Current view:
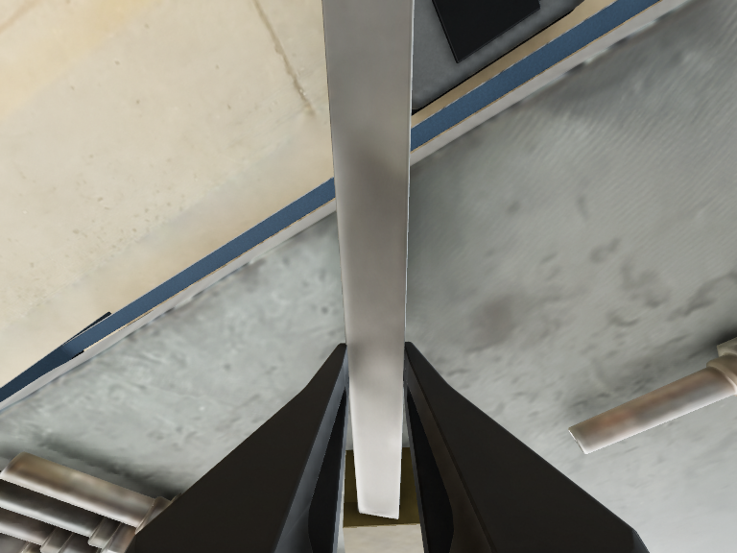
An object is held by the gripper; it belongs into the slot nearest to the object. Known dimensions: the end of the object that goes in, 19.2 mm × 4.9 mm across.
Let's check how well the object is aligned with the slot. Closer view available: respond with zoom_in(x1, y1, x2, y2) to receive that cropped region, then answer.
zoom_in(320, 400, 450, 530)
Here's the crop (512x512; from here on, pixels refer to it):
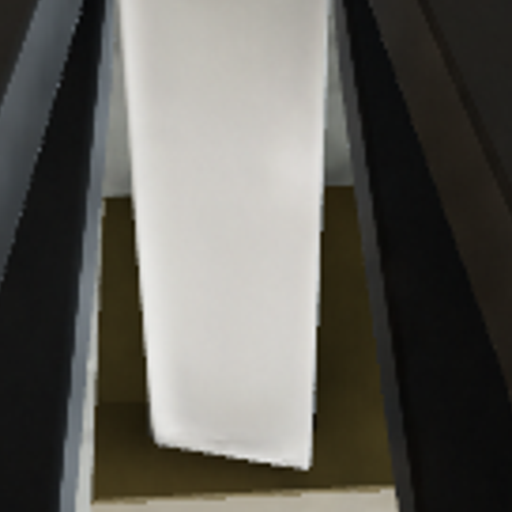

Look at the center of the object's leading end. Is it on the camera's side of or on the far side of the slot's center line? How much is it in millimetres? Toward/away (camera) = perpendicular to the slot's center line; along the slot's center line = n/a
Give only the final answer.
3.5 mm to the camera's side

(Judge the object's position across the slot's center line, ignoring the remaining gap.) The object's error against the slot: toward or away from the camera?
Toward

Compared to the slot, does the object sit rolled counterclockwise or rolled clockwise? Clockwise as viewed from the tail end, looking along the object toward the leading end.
Clockwise

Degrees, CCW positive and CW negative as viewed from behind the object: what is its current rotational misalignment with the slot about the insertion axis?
-11°
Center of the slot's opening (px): [231, 405]
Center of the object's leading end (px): [233, 436]
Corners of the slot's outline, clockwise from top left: [148, 381], [311, 373], [318, 430], [148, 438]
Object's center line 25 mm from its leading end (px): [230, 304]
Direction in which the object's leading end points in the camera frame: [0.03, 0.91, 0.41]
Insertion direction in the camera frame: [0.02, 0.91, 0.42]
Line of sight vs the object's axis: 28 deg

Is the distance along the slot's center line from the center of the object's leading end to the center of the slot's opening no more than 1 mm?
Yes
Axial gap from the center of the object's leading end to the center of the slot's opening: 0.0 mm
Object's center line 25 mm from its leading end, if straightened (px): [230, 305]
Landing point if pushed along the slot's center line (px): [233, 436]
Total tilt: 0 deg
